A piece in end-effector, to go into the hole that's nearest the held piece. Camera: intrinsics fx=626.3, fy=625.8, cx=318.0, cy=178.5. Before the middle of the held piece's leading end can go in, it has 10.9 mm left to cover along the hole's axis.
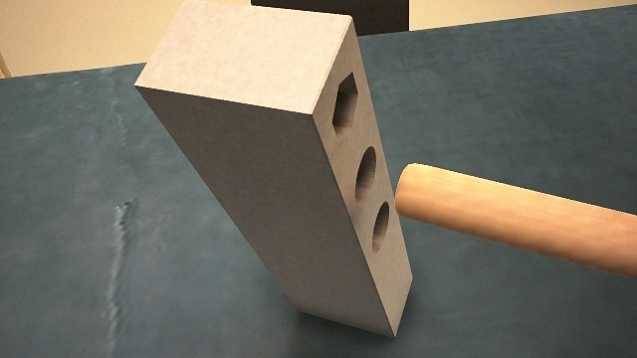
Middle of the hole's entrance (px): x=366, y=176
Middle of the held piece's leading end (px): x=400, y=188
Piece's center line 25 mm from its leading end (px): x=496, y=212
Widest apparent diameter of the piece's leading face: 53 px
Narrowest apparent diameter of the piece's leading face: 10 px
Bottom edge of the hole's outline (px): x=359, y=207
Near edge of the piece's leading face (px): x=395, y=187
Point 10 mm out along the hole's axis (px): x=401, y=183
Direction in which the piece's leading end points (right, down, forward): [-0.92, -0.24, 0.31]
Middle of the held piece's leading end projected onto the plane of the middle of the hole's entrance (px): x=361, y=180
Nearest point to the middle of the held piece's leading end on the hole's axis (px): x=404, y=184

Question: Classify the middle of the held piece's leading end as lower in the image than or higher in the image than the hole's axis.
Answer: Lower

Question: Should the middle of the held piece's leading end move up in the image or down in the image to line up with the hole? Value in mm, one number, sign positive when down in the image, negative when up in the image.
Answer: -1.2

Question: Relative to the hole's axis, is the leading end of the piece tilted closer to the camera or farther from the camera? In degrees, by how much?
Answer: 2 deg closer

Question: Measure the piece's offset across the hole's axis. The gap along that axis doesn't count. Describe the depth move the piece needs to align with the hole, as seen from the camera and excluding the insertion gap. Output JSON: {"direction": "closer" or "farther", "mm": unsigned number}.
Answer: {"direction": "farther", "mm": 3.4}

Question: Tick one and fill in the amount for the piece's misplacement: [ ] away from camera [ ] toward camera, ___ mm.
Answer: Toward camera, 3.4 mm

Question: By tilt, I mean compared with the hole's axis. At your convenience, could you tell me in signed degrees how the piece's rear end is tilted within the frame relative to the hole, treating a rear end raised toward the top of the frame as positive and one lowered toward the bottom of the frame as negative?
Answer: -3°

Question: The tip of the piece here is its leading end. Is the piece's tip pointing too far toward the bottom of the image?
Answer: No
